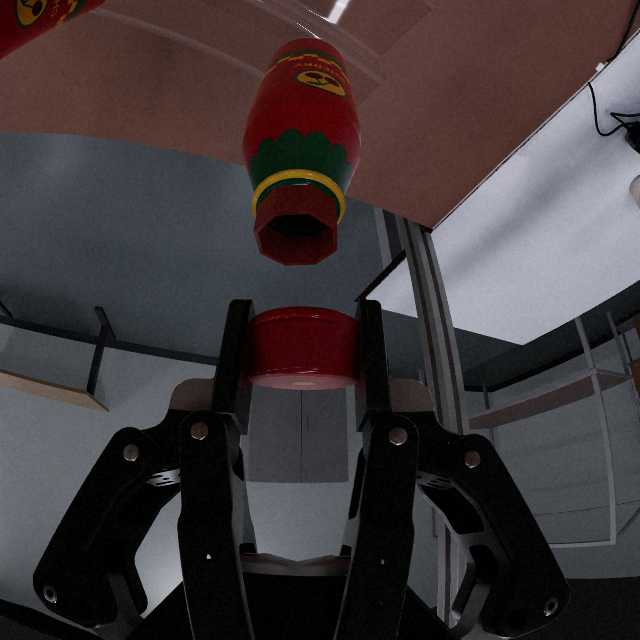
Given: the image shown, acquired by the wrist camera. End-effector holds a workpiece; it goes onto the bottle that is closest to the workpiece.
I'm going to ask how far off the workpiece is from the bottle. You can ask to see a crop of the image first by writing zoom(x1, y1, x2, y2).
zoom(160, 130, 450, 420)
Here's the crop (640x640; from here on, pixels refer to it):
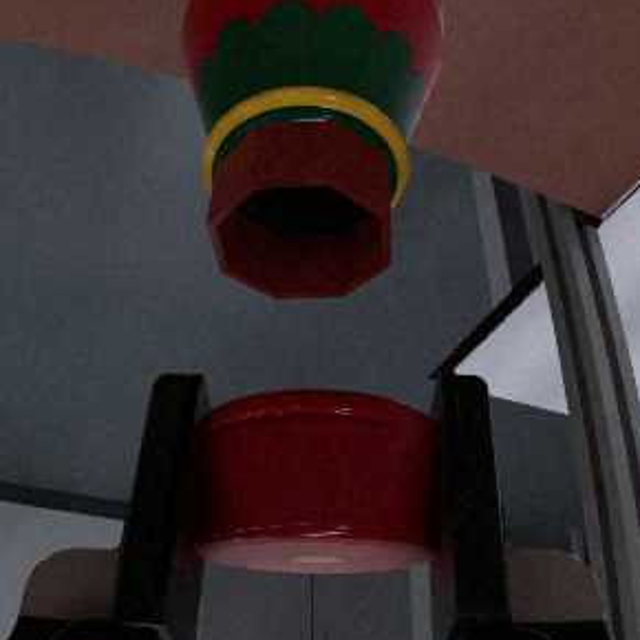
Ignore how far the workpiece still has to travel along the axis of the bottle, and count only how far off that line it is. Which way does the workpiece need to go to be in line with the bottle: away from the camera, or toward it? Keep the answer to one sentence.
It needs to go toward the camera.
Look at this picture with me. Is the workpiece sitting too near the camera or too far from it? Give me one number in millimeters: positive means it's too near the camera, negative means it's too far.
-8.3 mm
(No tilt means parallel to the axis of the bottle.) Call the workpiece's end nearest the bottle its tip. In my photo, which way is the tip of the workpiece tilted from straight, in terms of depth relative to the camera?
Toward the camera
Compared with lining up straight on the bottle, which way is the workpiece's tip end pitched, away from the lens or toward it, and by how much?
Toward the lens, 8°
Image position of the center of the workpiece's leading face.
[319, 431]
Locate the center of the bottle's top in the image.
[301, 244]
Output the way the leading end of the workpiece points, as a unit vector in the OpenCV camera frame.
[0.00, -0.94, 0.33]
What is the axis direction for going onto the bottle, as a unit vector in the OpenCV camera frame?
[-0.01, -0.89, 0.46]
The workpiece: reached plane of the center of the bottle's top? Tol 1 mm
No
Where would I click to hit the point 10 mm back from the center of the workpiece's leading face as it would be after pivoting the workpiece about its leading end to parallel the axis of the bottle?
[318, 495]
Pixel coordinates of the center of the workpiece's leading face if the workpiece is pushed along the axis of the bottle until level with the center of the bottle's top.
[321, 277]
